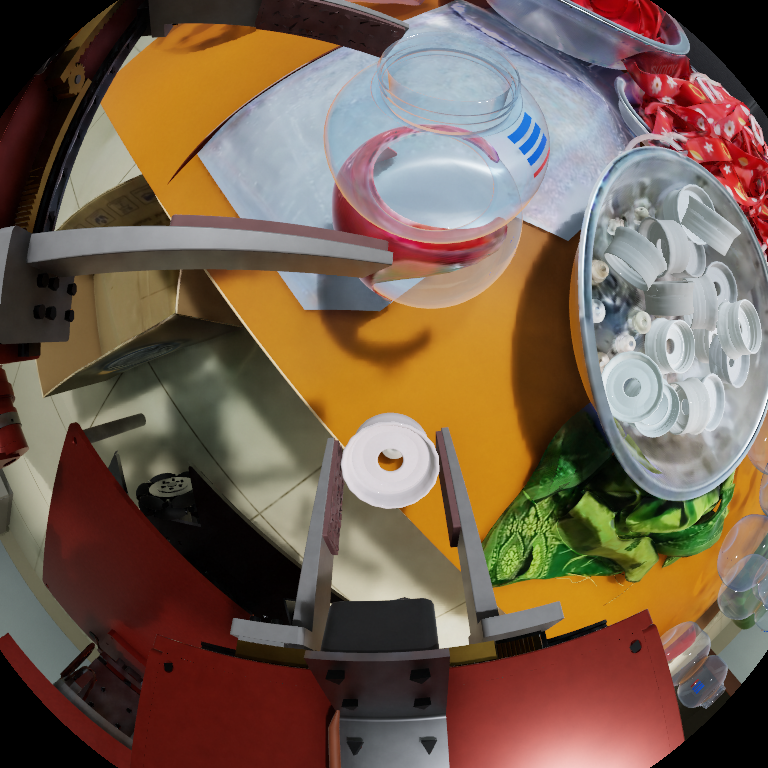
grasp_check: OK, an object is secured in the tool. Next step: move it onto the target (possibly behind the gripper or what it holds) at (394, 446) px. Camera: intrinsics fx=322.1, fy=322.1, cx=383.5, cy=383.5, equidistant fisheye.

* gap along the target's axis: 26.7 mm
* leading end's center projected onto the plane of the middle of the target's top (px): (392, 435)
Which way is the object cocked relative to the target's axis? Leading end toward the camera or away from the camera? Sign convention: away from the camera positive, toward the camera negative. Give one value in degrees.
-5.7
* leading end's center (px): (390, 449)
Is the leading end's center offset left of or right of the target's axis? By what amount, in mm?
left, 1.8 mm
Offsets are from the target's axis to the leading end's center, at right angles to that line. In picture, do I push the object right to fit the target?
Yes
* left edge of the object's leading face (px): (352, 445)
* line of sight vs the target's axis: 17.6 degrees
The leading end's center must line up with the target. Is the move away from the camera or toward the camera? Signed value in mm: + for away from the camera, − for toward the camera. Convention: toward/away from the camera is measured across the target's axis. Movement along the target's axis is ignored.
7.1
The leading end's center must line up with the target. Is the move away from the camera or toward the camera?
away
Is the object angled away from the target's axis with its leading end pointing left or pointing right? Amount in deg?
left, 1.6 degrees
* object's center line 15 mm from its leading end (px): (390, 461)
